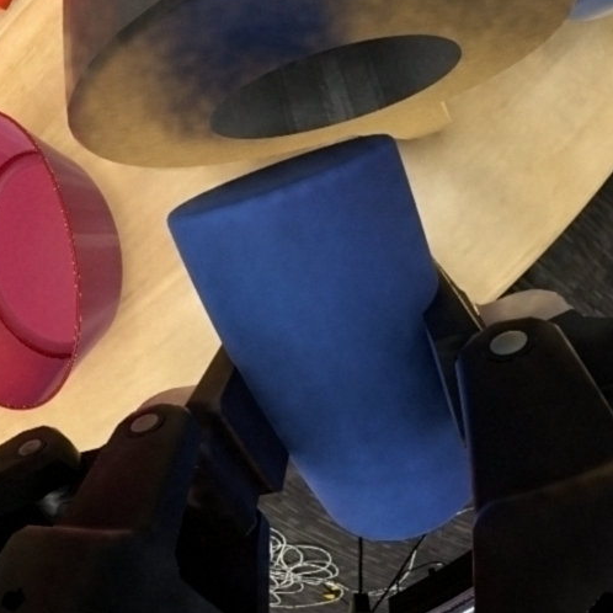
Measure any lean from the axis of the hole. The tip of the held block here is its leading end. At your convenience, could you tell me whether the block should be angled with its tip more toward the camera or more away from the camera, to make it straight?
Away

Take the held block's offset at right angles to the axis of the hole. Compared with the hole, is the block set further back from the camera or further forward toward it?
Further back

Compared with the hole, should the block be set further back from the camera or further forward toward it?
Further forward

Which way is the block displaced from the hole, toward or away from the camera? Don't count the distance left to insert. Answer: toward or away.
away

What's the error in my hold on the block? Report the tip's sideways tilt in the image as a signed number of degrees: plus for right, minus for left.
-4°

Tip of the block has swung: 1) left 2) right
1

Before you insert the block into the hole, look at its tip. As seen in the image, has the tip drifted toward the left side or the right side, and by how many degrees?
The left side, 4 degrees

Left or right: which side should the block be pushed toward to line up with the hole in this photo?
right

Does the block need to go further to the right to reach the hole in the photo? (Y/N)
Y
